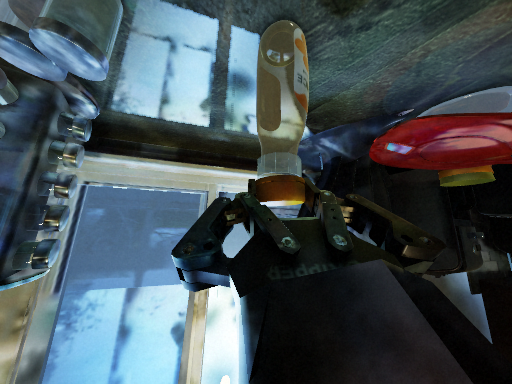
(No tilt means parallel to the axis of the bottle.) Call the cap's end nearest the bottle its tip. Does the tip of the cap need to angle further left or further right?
Further right
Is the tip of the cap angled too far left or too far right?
Too far left
